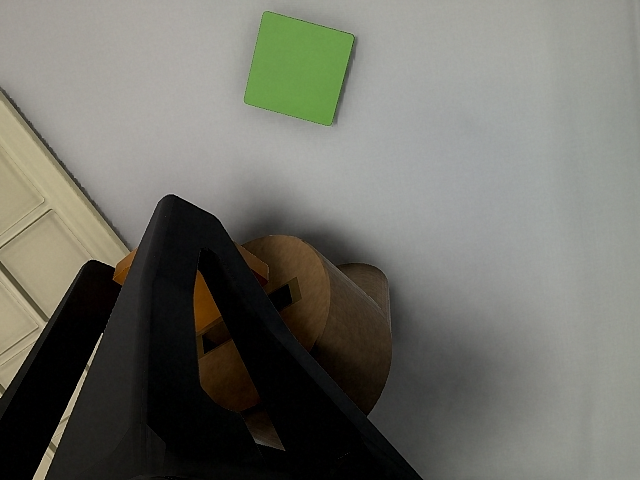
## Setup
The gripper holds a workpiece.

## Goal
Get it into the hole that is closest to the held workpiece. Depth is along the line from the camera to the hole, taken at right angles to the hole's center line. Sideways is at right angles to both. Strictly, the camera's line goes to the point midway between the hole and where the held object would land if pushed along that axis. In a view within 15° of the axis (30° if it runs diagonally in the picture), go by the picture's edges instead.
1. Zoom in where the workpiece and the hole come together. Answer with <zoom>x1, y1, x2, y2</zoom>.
<zoom>150, 190, 350, 390</zoom>
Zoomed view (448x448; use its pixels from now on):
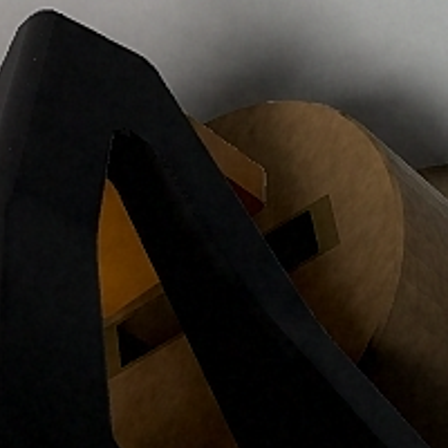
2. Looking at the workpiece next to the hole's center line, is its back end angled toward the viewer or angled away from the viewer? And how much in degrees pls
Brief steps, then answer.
If it were straight, the workpiece would be seen about 49° from end-on
It's seen about 62° from end-on
Its back end leans 62 - 49 = 13° away from the viewer, so its leading end points toward the viewer
=> away, 13 degrees
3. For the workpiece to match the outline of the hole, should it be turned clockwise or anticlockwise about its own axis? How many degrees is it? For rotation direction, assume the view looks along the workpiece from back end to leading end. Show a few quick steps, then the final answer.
Across its leading end, its midline runs from [105, 304] to [269, 189]
Matched to the hole, that would run from [105, 311] to [269, 183]
So it's rolled about 4° clockwise
=> anticlockwise, 4 degrees
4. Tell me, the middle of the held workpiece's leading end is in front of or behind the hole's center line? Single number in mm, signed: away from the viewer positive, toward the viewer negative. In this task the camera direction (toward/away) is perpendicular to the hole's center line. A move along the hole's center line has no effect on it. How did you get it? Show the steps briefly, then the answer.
Leading end at [185, 248], hole at [214, 289]
Gap along the axis ≈ 2.9 mm
Pushed straight in, it lands at [201, 260]
Its miss has a component of 26.7 px away from the viewer
Scale that way ≈ 6.21 px/mm
Offset = 26.7 / 6.21 = 4.3 mm
=> 4.3
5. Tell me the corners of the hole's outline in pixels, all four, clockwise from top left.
[116, 325], [309, 209], [319, 251], [121, 368]
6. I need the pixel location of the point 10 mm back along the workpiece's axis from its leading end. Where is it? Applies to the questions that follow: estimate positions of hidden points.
[114, 201]
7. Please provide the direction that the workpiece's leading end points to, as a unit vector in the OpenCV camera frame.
[0.67, 0.53, 0.51]
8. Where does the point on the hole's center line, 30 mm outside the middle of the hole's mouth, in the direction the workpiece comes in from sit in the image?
[16, 156]
